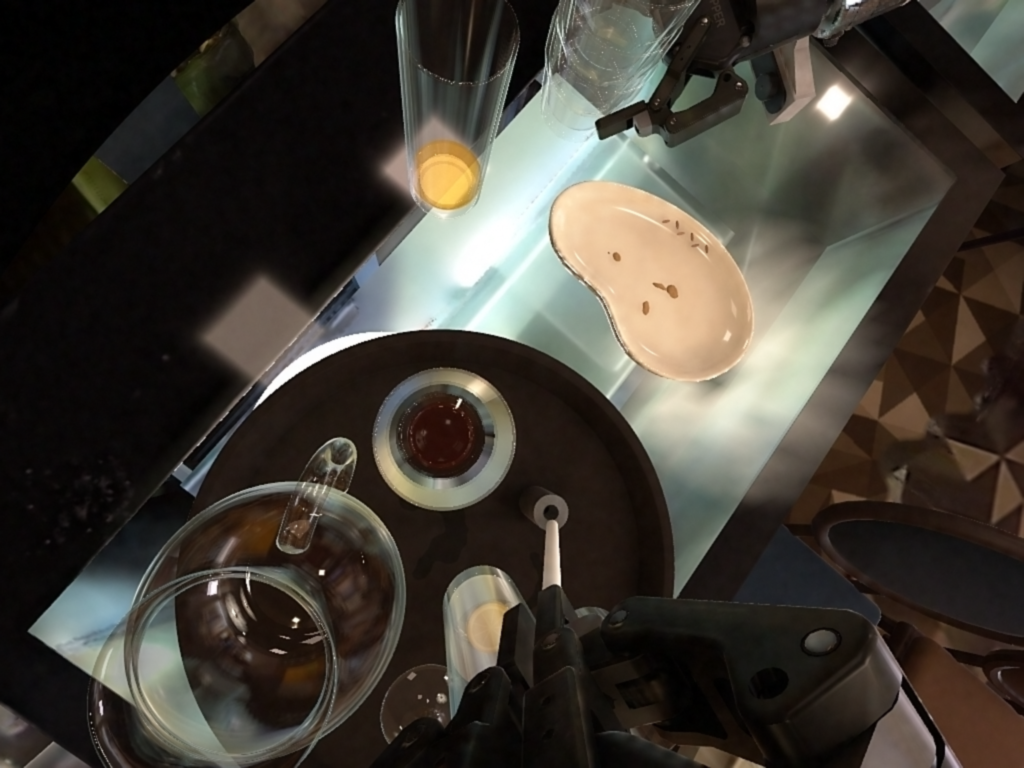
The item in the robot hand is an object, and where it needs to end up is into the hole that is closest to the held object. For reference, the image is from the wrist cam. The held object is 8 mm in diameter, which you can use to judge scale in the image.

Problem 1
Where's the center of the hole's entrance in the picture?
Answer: (551, 512)

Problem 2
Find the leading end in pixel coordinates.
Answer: (552, 525)

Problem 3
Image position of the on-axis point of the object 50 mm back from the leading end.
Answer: (552, 543)

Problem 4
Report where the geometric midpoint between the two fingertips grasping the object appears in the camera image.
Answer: (545, 623)

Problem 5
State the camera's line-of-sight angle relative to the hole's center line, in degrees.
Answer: 18°

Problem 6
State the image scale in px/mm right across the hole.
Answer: 1.4

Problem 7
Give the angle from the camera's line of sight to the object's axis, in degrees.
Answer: 11°

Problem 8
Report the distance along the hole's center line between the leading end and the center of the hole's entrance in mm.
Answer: 3.2 mm

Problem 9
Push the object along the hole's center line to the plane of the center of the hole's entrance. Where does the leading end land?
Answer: (550, 524)

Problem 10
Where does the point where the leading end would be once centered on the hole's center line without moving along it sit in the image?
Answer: (552, 513)

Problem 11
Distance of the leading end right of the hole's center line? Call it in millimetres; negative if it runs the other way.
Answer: -0.2

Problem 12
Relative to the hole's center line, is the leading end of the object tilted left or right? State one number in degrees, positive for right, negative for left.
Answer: 15

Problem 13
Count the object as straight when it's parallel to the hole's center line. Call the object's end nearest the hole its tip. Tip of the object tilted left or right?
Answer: Right

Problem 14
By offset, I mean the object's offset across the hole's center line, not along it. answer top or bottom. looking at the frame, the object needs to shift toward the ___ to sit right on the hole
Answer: top

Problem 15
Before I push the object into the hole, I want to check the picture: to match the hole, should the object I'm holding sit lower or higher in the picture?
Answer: higher

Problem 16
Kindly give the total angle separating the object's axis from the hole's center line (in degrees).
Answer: 15°

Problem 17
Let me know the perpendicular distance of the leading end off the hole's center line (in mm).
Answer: 8.2 mm
